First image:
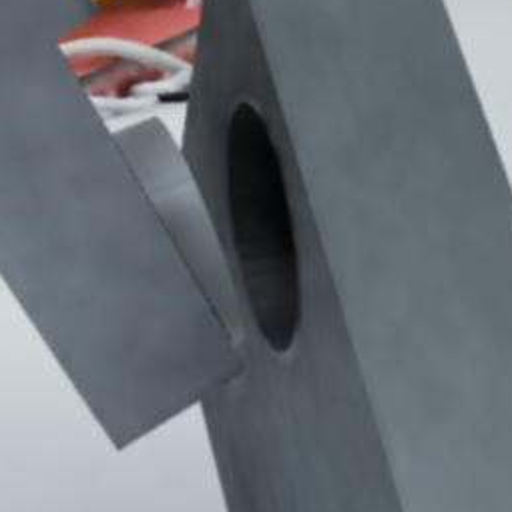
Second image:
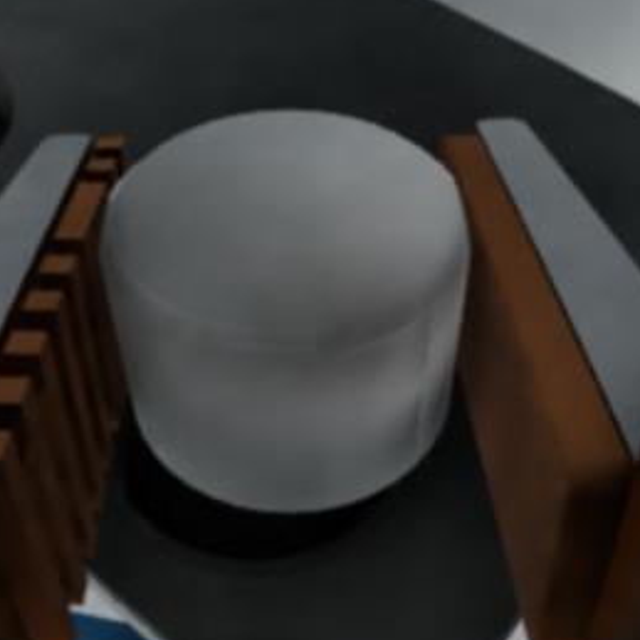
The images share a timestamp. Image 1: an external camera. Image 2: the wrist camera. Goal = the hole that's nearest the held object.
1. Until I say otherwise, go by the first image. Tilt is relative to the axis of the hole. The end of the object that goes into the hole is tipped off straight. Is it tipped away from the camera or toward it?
toward

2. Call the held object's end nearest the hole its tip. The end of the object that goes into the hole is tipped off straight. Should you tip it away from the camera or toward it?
away

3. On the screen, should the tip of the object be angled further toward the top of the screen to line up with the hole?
No

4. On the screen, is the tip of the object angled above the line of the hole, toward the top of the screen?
Yes

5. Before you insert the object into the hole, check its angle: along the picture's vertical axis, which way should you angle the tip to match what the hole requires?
Down

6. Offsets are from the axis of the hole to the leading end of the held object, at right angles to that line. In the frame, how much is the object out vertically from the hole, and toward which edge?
0.9 mm, toward the top edge

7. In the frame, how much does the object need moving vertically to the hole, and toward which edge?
0.9 mm, toward the bottom edge

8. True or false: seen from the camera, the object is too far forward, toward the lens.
False
